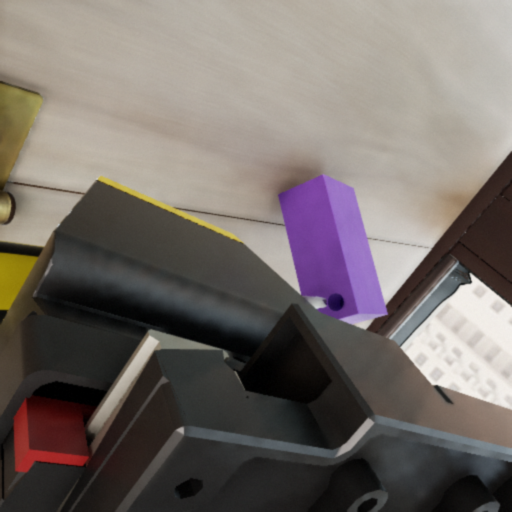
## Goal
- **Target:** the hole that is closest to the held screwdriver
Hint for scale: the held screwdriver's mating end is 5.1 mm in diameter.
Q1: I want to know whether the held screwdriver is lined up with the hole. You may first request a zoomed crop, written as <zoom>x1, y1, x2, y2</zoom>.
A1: <zoom>270, 250, 370, 350</zoom>
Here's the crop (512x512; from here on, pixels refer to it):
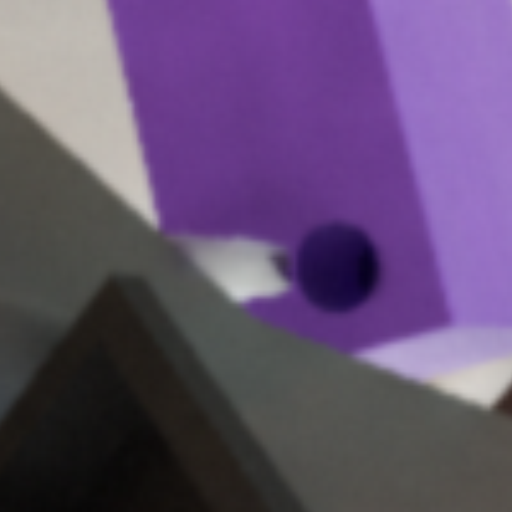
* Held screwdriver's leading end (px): [284, 271]
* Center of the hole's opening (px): [336, 267]
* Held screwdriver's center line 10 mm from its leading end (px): [231, 268]
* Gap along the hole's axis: 0.0071 m
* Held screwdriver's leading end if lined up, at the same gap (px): [300, 264]
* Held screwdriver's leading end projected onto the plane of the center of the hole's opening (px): [320, 273]
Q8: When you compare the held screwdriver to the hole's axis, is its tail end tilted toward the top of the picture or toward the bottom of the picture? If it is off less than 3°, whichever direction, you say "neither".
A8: neither
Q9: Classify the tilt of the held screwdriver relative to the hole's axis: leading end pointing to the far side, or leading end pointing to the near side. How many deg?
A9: 1° to the far side
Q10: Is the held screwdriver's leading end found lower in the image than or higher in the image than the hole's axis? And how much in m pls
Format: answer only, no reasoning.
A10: 0.0007 m lower
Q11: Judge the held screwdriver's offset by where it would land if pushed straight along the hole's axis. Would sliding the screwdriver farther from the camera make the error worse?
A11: Yes
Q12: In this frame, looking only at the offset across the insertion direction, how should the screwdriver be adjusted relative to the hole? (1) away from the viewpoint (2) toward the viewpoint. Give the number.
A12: 2
